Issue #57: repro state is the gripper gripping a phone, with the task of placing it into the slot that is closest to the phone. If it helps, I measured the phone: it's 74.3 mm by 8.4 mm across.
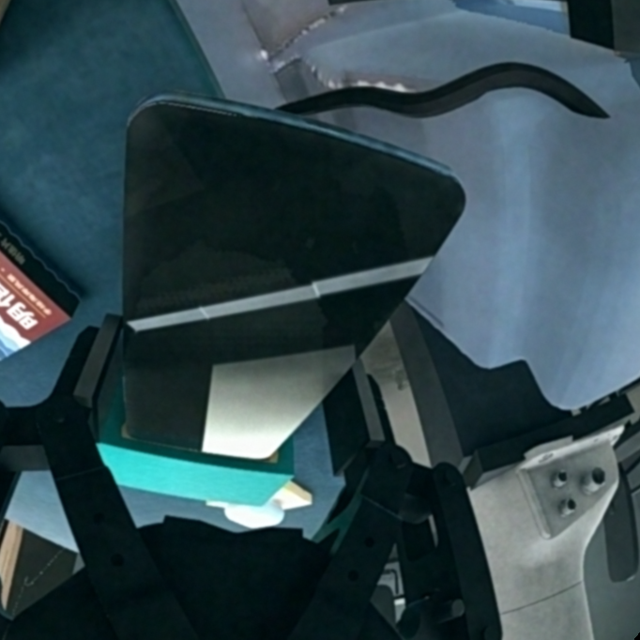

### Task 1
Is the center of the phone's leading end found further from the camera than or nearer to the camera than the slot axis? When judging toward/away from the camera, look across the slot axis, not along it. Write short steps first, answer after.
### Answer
Leading end at (197, 443), slot at (201, 443)
Gap along the axis ≈ 2.4 mm
Pushed straight in, it lands at (196, 445)
Its miss has a component of 4.2 px nearer to the camera
Scale that way ≈ 1.67 px/mm
Offset = 4.2 / 1.67 = 2.5 mm
=> Nearer

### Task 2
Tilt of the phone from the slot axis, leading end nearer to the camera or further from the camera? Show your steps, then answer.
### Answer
Leading end at (197, 443)
50 mm back along its center line: (215, 403)
If it were straight, that would be at (218, 391)
The difference has a component of 11.5 px nearer to the camera
At about 2.0 px/mm, that's 11.5 / 2.0 = 5.8 mm
Its back end leans asin(5.8 / 50) = 7° that way, so its leading end points further from the camera
=> Further

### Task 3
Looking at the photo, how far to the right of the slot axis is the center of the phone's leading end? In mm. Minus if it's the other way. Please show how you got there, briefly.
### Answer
Leading end at (197, 443), slot at (201, 443)
Gap along the axis ≈ 2.4 mm
Pushed straight in, it lands at (196, 445)
Its miss has a component of 3.0 px to the left
Scale that way ≈ 1.93 px/mm
Offset = 3.0 / 1.93 = 1.6 mm
=> -1.6
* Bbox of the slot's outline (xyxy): [127, 421, 270, 461]
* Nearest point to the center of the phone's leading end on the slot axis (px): (202, 441)
